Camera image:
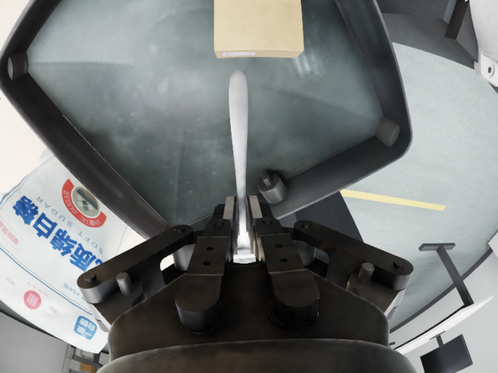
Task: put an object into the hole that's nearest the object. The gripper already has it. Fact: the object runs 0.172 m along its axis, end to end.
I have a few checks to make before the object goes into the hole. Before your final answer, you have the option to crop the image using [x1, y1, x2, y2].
[180, 40, 290, 150]
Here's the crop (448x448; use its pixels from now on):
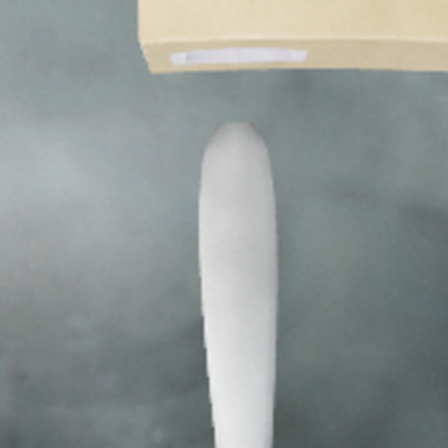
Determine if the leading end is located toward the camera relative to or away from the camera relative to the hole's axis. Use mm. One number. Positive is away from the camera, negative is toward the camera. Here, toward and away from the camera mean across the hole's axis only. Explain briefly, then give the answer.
Leading end at [235, 123], hole at [238, 55]
Gap along the axis ≈ 9.1 mm
Pushed straight in, it lands at [233, 63]
Its miss has a component of 7.6 px away from the camera
Scale that way ≈ 1.76 px/mm
Offset = 7.6 / 1.76 = 4.3 mm
Answer: +4.3
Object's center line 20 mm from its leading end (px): [238, 260]
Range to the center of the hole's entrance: 14.0 cm
